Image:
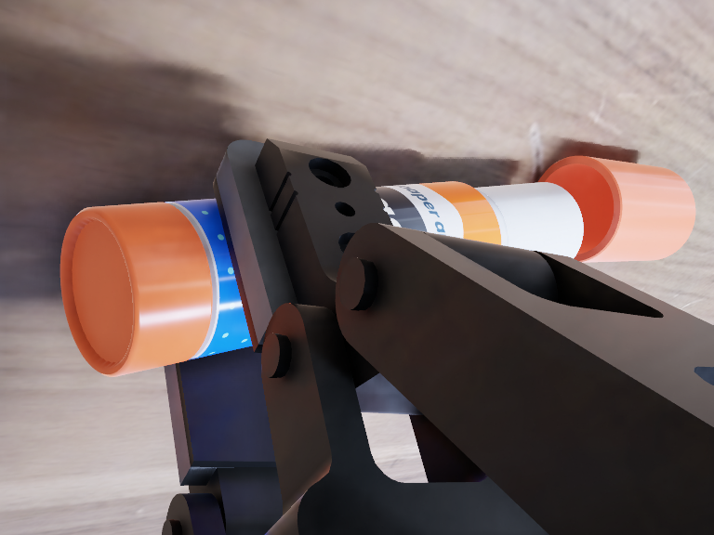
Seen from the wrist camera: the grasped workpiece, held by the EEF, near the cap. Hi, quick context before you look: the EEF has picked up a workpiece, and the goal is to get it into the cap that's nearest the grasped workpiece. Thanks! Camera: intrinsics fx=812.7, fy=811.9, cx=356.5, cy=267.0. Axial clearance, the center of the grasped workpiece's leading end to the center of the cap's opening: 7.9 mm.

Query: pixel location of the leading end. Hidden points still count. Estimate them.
(544, 227)

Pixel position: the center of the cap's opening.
(573, 209)

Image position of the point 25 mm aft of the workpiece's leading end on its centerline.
(475, 237)

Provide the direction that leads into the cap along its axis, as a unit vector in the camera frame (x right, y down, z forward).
[0.75, -0.02, 0.66]

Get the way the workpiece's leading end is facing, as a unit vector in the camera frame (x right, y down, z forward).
[0.73, -0.12, 0.67]

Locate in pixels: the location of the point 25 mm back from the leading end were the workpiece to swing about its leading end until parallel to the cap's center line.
(473, 225)

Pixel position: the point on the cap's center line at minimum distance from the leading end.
(553, 208)

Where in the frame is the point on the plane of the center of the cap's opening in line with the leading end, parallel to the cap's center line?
(564, 227)

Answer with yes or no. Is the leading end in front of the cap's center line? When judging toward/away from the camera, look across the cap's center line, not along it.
No

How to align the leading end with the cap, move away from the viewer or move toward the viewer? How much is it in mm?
2.1 mm toward

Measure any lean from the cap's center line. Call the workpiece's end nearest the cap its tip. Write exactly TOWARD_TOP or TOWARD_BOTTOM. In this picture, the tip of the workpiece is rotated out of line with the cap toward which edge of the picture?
TOWARD_TOP

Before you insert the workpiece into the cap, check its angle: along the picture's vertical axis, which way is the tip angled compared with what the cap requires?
Up

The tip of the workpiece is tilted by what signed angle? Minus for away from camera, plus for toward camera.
-2°

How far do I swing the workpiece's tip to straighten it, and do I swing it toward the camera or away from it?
2°, toward the camera
